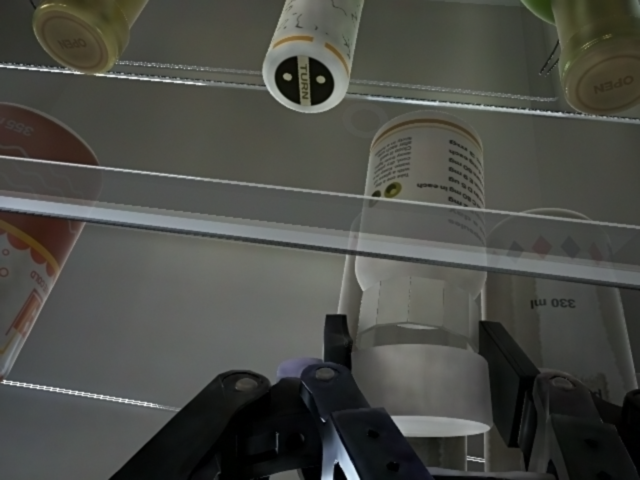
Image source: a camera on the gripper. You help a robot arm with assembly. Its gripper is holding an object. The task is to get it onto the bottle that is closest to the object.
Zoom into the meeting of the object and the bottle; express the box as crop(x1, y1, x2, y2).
crop(310, 230, 550, 470)
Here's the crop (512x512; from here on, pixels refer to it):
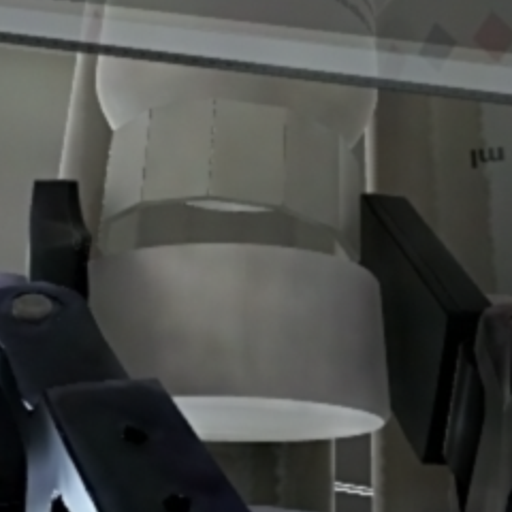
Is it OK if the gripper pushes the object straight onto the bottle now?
No. Swing the object's tail end 6° left and 6° towards the camera, pivoting on its leading end. Then guide it straight on.
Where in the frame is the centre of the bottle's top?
[224, 254]
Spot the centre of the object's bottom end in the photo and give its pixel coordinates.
[219, 286]
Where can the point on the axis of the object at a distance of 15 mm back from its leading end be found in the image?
[223, 394]
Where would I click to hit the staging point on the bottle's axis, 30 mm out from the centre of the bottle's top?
[210, 467]
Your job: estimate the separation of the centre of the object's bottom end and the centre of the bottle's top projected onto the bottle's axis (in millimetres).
5.0 mm
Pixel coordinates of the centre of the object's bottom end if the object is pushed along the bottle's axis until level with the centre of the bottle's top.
[221, 253]
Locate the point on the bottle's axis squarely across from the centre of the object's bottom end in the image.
[222, 286]
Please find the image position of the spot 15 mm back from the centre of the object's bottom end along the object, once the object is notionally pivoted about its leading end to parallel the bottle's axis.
[212, 390]
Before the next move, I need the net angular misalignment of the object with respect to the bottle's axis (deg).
8°
